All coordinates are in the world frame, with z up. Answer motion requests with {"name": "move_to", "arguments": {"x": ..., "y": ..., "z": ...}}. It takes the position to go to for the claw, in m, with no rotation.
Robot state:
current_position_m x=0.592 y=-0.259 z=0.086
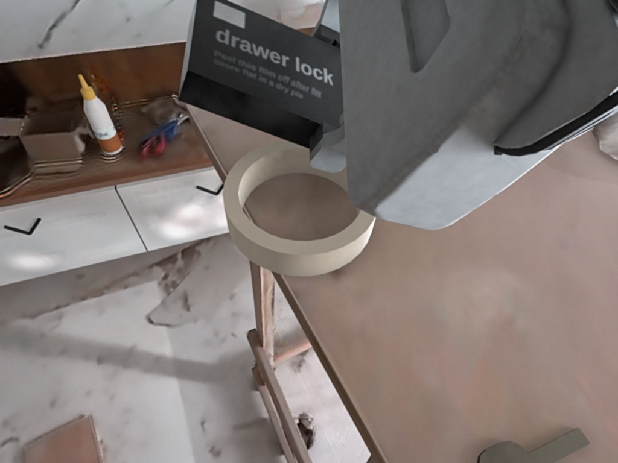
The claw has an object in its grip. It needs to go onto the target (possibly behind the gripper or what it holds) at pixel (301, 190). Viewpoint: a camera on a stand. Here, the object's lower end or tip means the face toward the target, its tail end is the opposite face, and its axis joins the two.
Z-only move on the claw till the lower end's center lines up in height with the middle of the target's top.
{"name": "move_to", "arguments": {"x": 0.592, "y": -0.259, "z": 0.051}}

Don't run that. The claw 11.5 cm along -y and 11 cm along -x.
{"name": "move_to", "arguments": {"x": 0.482, "y": -0.374, "z": 0.086}}
